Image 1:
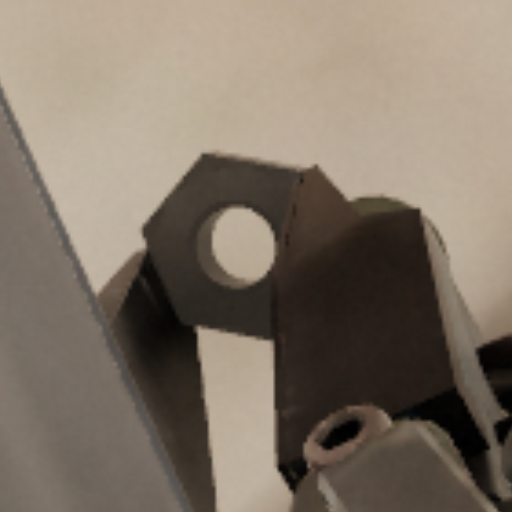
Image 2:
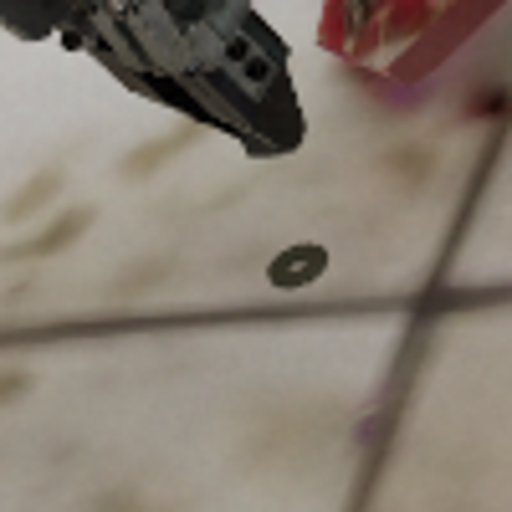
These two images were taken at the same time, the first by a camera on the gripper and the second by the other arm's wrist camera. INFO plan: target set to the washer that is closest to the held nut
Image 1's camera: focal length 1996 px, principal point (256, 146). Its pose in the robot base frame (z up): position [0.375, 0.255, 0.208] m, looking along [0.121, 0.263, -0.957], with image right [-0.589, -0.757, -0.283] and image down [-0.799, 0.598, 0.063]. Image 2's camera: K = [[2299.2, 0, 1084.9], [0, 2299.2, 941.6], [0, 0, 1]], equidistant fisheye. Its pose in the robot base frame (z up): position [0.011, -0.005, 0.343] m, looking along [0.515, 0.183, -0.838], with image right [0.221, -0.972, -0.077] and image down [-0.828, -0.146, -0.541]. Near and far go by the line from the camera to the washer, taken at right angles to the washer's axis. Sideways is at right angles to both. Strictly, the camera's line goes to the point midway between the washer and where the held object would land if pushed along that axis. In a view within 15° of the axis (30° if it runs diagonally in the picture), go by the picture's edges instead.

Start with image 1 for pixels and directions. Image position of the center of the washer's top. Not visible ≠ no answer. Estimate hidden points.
(372, 271)

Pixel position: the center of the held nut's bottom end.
(250, 241)

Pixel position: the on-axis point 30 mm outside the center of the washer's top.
(298, 312)

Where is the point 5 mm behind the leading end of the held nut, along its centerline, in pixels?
(240, 245)

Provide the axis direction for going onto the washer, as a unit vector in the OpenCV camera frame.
[0.28, -0.06, 0.96]

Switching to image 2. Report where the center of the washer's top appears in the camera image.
(296, 262)

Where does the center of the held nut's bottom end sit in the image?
(273, 139)

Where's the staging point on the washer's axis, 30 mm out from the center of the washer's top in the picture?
(259, 171)

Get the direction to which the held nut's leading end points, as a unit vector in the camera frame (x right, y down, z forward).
[-0.02, 0.49, 0.87]

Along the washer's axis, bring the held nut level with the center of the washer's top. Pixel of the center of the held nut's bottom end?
(314, 243)

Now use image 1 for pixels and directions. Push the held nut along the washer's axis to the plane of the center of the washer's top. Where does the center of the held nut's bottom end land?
(342, 206)

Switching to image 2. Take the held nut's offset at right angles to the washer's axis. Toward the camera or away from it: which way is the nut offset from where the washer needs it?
Away

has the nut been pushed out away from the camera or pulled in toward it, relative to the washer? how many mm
pushed out away from the camera, 4.7 mm

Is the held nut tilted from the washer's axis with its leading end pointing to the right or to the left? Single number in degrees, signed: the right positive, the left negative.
-4

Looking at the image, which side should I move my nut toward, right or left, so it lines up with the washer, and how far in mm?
Left, 6.0 mm

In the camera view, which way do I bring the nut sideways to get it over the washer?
To the left
